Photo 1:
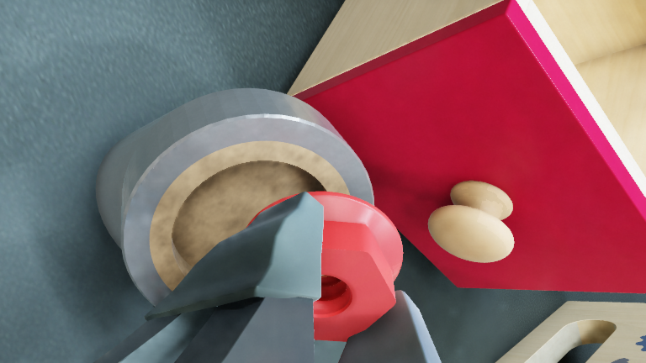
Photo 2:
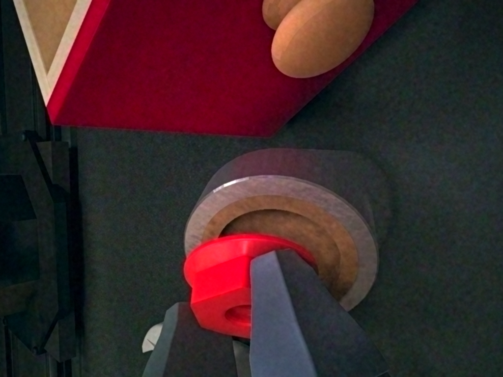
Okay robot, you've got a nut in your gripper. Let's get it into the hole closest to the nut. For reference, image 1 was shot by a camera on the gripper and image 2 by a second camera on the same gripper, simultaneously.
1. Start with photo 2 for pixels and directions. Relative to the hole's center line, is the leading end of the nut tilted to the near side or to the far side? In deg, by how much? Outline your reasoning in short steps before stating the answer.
If it were straight, the nut would be seen about 45° from end-on
It's seen about 61° from end-on
Its back end leans 61 - 45 = 16° to the far side, so its leading end points to the near side
=> Near side, 16 degrees
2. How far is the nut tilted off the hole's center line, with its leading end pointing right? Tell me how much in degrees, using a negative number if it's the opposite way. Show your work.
Leading end at (251, 271)
10 mm back along its center line: (250, 306)
If it were straight, that would be at (243, 299)
The difference has a component of 8.1 px right
At about 4.01 px/mm, that's 8.1 / 4.01 = 2.0 mm
Its back end leans asin(2.0 / 10) = 12° that way, so its leading end points left
=> -12
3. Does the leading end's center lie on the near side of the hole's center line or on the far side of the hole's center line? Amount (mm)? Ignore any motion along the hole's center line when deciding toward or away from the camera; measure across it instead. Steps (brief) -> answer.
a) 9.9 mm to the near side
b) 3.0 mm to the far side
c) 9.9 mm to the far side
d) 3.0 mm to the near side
Photo 2: leading end at (251, 271), hole at (276, 261)
Photo 1: leading end at (321, 254), hole at (257, 234)
Let g be the gap along the axis, d the offset away from photo 2's camera, and s the offset to the right in photo 2
s ≈ -6.6 mm
In photo 2 it looks 4.0 mm out along the axis: 0.68 g + 0.73 d + 0.03 s = 4.0
In photo 1 it looks 9.0 mm out along the axis: 0.58 g - 0.4 d + 0.71 s = 9.0
Solving: g = 16.8 mm, d = -9.9 mm
=> a
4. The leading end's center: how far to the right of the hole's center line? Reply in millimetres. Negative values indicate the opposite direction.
-6.6
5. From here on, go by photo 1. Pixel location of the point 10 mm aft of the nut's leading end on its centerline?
(320, 288)
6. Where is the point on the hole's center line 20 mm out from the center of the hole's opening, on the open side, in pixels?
(275, 286)
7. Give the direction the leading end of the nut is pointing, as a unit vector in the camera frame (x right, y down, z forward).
[0.01, -0.59, 0.81]
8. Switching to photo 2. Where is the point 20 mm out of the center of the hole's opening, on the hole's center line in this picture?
(267, 310)
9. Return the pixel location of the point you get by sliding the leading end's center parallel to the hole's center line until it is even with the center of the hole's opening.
(261, 233)
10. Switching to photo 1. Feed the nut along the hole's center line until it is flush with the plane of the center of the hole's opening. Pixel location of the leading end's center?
(301, 215)
